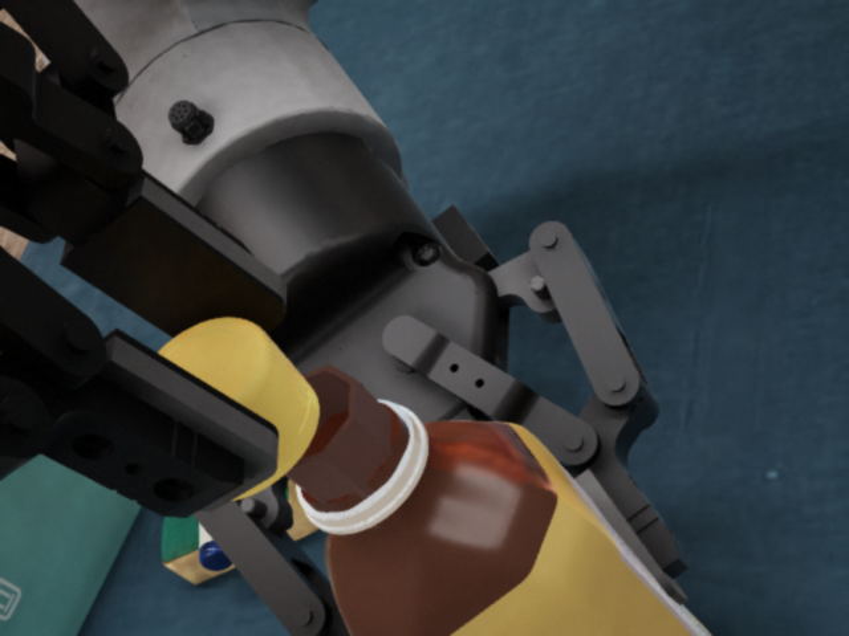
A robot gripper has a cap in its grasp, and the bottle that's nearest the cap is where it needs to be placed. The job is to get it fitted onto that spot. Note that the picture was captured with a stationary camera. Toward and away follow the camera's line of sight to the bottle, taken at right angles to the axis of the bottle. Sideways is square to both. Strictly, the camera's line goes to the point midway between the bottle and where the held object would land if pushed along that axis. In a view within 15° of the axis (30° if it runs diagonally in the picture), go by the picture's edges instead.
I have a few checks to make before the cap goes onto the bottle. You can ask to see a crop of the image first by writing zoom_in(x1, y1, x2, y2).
zoom_in(110, 290, 420, 600)
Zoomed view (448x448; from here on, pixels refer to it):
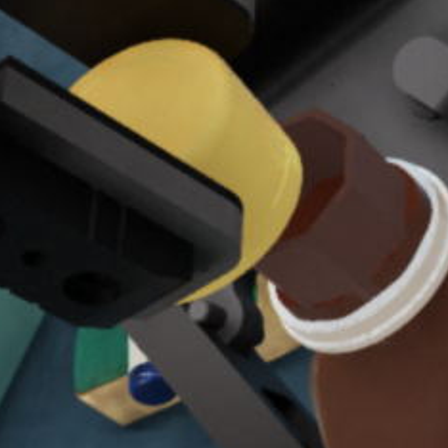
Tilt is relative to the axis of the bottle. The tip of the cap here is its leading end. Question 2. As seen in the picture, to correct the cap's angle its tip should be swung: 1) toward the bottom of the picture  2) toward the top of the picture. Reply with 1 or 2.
2
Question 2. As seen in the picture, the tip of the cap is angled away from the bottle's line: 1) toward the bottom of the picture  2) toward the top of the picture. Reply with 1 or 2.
1
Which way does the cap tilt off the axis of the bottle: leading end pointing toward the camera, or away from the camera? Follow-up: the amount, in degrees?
4° away
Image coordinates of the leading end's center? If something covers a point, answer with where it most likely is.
[203, 212]
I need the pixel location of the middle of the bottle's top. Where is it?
[282, 182]
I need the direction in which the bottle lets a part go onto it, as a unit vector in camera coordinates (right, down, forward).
[0.51, 0.57, 0.64]
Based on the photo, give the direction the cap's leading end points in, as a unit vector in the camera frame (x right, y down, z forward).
[0.40, 0.61, 0.68]
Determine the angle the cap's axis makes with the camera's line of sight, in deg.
48
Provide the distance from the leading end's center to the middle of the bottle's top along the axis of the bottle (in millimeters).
8.7
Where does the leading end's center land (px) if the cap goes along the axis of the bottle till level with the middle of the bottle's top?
[242, 245]
